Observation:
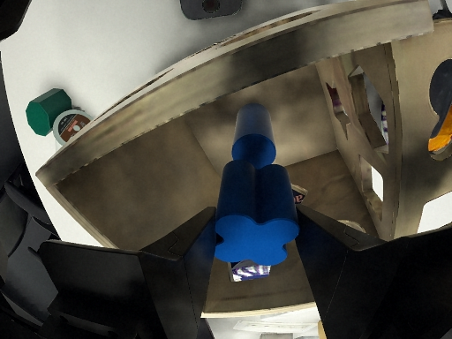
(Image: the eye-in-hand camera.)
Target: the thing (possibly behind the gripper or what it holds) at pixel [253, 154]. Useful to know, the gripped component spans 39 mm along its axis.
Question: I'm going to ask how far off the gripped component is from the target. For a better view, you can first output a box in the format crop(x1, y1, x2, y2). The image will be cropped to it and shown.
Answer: crop(130, 120, 330, 320)
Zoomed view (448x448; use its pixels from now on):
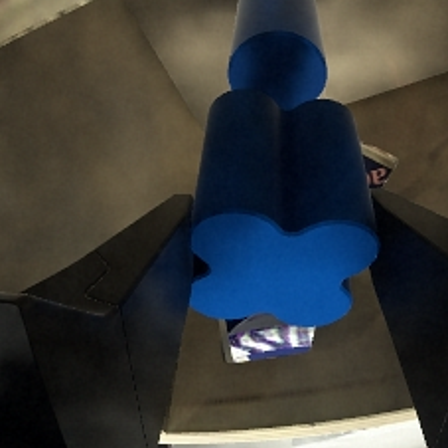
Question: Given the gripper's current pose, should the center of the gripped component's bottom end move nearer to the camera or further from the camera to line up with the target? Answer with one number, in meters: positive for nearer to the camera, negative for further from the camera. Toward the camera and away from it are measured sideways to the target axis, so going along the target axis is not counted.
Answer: 0.006
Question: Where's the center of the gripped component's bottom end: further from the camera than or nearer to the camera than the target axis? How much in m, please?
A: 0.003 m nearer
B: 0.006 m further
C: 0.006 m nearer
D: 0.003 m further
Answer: B
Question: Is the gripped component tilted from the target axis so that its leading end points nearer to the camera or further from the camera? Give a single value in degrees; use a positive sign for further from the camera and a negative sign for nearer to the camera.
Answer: 1
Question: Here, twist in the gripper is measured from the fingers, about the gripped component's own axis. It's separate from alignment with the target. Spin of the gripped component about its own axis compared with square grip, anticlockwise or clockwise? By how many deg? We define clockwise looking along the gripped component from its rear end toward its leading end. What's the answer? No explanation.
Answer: 8 degrees clockwise
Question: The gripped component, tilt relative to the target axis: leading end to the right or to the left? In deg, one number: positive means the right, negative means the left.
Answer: -1
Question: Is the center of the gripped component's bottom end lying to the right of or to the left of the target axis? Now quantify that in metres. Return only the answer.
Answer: 0.000 m
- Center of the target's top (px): (277, 77)
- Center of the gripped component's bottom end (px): (276, 152)
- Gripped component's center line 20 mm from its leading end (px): (276, 209)
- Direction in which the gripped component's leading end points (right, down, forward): [0.09, -0.58, 0.81]
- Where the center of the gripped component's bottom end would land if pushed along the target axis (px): (276, 94)
